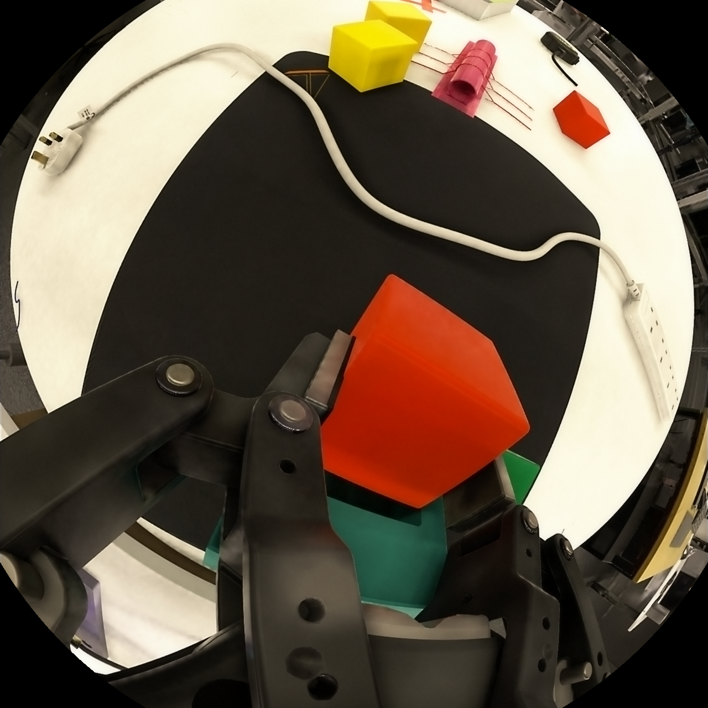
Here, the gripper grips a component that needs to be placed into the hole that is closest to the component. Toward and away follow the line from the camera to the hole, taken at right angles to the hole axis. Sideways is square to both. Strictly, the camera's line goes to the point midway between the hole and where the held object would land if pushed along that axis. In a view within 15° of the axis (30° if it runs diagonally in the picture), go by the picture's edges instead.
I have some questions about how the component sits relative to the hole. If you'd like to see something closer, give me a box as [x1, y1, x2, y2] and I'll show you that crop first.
[230, 280, 550, 600]
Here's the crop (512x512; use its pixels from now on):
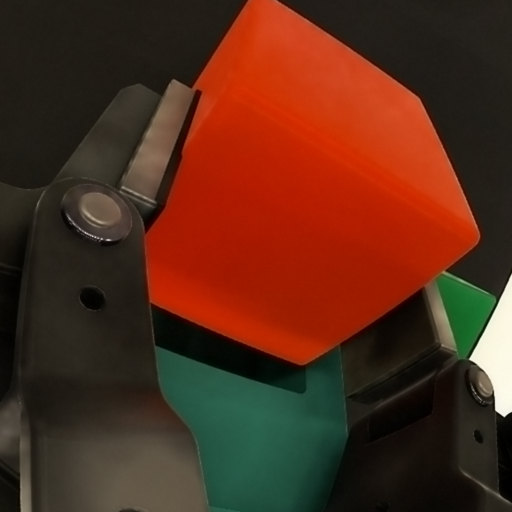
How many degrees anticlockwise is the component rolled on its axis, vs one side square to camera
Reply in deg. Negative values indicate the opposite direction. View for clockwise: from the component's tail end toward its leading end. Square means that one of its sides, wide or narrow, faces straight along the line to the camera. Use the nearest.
23.5
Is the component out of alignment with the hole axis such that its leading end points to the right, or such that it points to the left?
Left
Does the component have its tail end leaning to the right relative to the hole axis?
Yes
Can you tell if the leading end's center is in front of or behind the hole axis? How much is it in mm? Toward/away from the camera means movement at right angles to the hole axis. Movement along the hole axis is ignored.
Behind, 6 mm
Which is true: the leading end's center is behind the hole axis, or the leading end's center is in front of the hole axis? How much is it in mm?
Behind, 6 mm
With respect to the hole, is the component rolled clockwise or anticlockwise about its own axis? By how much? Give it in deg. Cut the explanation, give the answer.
Clockwise, 1.8°
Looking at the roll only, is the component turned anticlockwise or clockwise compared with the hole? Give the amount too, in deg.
Clockwise, 1.8°
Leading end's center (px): (223, 246)
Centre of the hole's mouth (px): (215, 270)
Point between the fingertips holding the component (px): (277, 180)
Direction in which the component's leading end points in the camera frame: [-0.48, 0.71, 0.52]
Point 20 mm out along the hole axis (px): (262, 216)
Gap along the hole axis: 2 mm
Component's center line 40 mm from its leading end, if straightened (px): (325, 121)
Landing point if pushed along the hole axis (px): (219, 251)
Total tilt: 4.1°
